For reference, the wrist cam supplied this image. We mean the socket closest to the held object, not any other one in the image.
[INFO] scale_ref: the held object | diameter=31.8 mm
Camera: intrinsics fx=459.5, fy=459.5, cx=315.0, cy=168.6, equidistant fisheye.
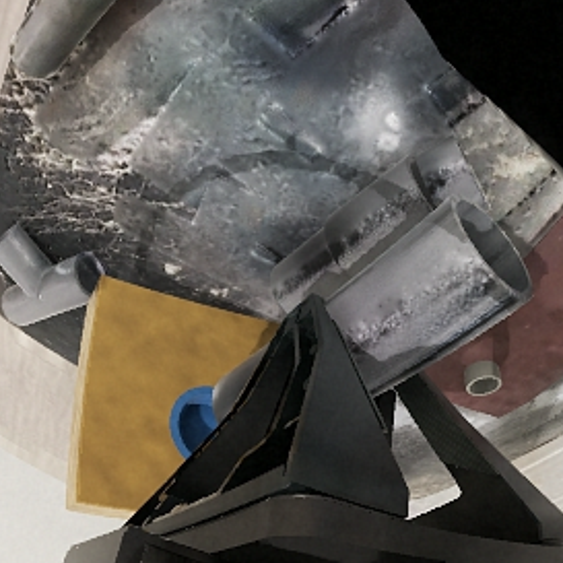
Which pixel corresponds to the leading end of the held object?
(250, 409)

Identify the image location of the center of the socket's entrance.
(215, 429)

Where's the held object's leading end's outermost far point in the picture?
(275, 391)

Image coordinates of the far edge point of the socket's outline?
(241, 411)

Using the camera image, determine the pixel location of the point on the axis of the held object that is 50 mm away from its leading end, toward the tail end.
(340, 354)

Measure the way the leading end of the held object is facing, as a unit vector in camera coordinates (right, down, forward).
[-0.62, 0.65, 0.44]

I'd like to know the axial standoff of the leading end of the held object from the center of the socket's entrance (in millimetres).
34 mm

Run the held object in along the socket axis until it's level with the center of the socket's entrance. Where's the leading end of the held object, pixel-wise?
(212, 436)

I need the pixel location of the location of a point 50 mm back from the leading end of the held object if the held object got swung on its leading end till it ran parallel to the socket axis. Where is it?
(331, 350)

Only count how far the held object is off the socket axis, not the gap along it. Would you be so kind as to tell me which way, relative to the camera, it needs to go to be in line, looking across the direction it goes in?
Away from the camera

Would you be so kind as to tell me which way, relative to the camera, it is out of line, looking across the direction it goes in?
Toward the camera

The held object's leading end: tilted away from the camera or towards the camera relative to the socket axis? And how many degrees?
Towards, 2°

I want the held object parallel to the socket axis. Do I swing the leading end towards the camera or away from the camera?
Away

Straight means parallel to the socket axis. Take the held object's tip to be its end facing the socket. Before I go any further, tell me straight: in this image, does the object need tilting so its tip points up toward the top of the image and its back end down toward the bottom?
No

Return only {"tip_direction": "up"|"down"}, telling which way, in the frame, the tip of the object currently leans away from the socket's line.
{"tip_direction": "up"}

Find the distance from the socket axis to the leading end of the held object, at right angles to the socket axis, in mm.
4 mm
